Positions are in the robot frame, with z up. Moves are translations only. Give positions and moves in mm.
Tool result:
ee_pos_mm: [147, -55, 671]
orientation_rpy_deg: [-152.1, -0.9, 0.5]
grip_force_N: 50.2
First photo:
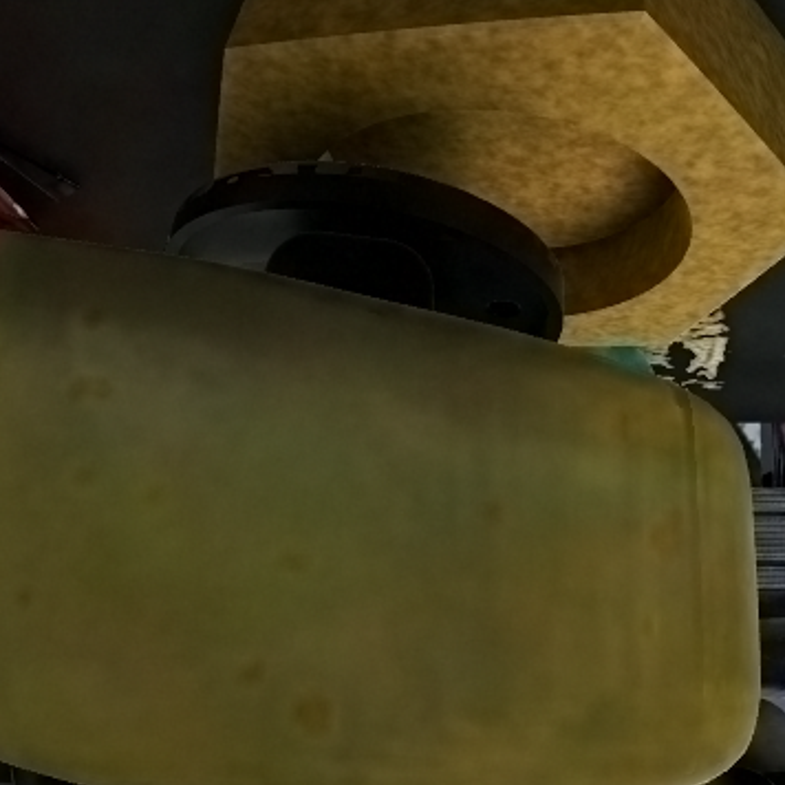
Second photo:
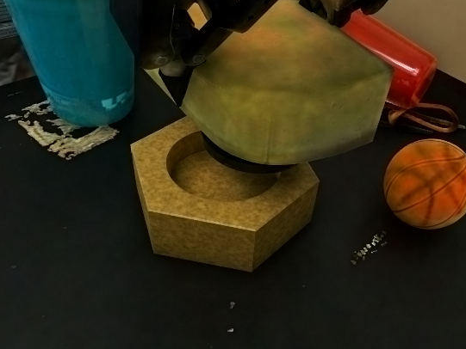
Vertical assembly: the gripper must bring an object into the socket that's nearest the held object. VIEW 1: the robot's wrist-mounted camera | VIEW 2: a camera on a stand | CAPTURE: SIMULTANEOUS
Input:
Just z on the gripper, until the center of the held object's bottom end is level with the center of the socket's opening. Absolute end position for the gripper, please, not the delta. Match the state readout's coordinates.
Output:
[147, -55, 658]
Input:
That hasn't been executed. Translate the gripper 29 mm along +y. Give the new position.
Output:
[147, -26, 671]
